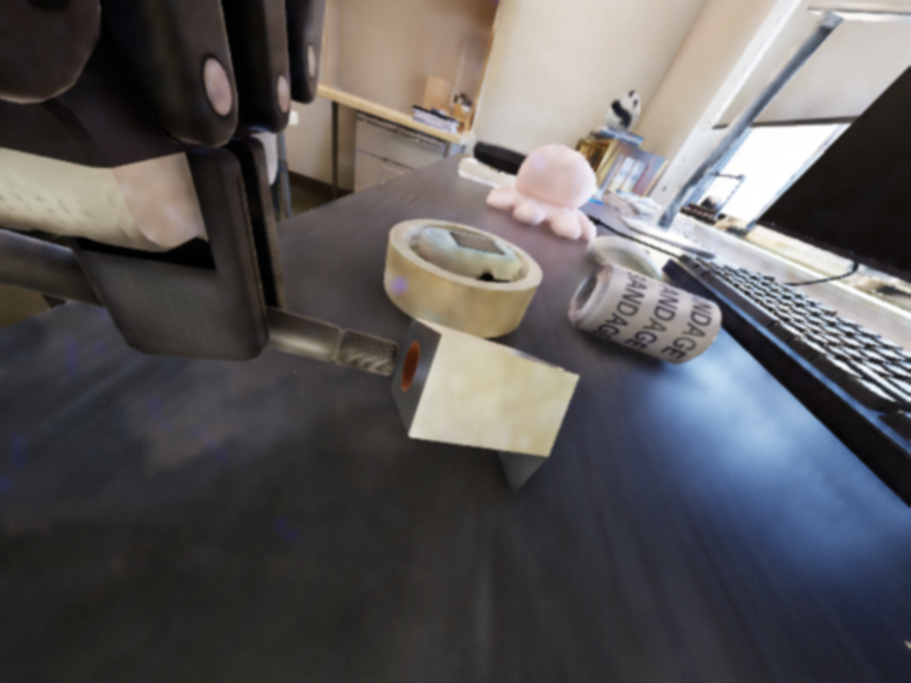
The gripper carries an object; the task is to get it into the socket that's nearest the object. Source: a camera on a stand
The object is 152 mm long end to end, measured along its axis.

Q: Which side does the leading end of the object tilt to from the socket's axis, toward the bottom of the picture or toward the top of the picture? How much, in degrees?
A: 1° down
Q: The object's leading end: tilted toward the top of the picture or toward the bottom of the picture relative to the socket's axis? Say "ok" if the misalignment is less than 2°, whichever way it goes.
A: ok
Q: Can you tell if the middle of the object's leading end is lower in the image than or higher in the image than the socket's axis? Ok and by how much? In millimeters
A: 0.5 mm higher
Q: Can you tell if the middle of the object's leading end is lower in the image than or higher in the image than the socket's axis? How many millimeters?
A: 0.5 mm higher
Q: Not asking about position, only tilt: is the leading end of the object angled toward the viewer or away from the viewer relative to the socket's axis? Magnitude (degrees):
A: 1° toward
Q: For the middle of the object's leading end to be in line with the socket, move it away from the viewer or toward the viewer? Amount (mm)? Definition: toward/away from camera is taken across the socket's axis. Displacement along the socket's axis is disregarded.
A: 0.1 mm toward
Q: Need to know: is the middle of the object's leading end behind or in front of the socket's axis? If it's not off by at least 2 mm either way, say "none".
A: none
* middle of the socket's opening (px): x=409, y=365
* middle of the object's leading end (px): x=393, y=359
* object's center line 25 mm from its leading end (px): x=290, y=332
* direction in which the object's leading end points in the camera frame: [0.88, 0.28, 0.38]
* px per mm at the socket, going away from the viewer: 1.0
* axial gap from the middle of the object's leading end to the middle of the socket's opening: 4.6 mm
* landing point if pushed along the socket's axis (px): x=410, y=363
